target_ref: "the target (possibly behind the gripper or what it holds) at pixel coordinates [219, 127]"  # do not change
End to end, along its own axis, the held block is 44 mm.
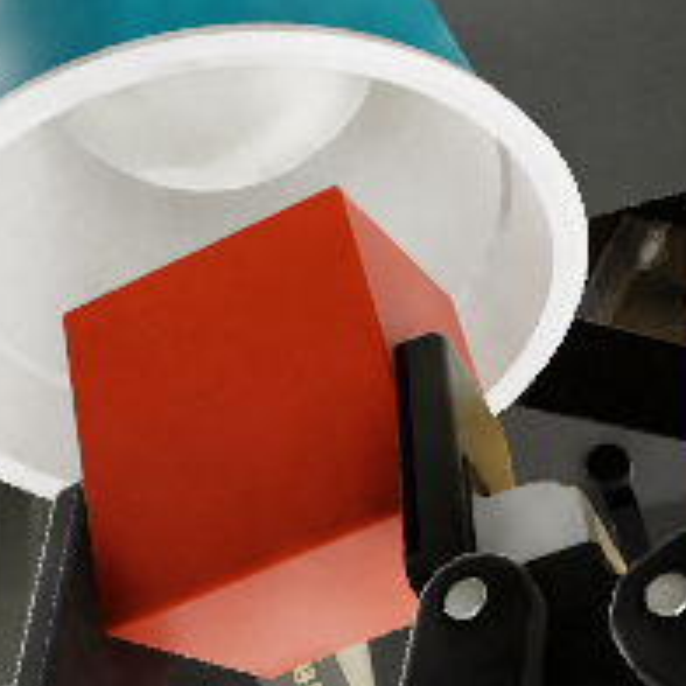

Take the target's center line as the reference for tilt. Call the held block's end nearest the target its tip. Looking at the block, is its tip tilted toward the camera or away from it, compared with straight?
toward
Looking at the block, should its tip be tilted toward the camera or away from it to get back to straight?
away
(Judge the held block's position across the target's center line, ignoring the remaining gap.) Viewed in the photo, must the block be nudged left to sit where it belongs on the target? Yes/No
Yes
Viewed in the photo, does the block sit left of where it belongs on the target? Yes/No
No
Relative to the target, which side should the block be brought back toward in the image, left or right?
Left
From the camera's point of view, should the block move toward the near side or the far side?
Toward the near side.
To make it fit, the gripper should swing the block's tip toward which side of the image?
Right
